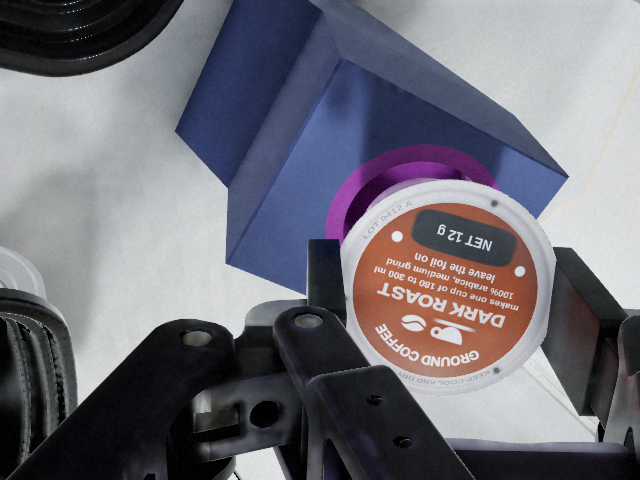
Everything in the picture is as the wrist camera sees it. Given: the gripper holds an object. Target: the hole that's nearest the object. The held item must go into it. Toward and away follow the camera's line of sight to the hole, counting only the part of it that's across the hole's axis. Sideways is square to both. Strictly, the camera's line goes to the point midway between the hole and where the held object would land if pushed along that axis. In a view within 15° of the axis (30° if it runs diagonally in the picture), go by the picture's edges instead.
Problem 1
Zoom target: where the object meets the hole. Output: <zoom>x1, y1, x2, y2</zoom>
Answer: <zoom>260, 40, 630, 410</zoom>
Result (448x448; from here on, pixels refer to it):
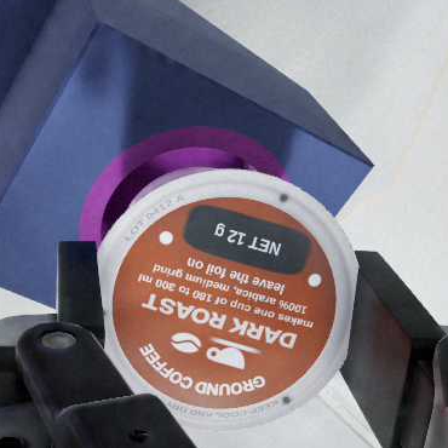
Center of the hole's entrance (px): (187, 227)
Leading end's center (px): (196, 244)

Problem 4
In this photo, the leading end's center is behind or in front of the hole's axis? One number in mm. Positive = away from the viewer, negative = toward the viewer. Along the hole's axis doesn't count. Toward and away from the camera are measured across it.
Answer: 0
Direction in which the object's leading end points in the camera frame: [0.03, -0.25, 0.97]
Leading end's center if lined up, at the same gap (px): (194, 244)
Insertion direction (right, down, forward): [-0.09, -0.51, 0.86]
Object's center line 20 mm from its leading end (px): (207, 268)
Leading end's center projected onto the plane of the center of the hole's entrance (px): (189, 227)

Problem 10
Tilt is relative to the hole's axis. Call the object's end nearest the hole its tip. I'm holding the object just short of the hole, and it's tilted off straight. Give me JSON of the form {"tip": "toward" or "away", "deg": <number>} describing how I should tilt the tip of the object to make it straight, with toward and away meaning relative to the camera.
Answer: {"tip": "toward", "deg": 18}

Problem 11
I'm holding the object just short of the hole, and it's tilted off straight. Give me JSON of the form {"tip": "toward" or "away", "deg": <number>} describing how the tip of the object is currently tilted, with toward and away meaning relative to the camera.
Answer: {"tip": "away", "deg": 18}
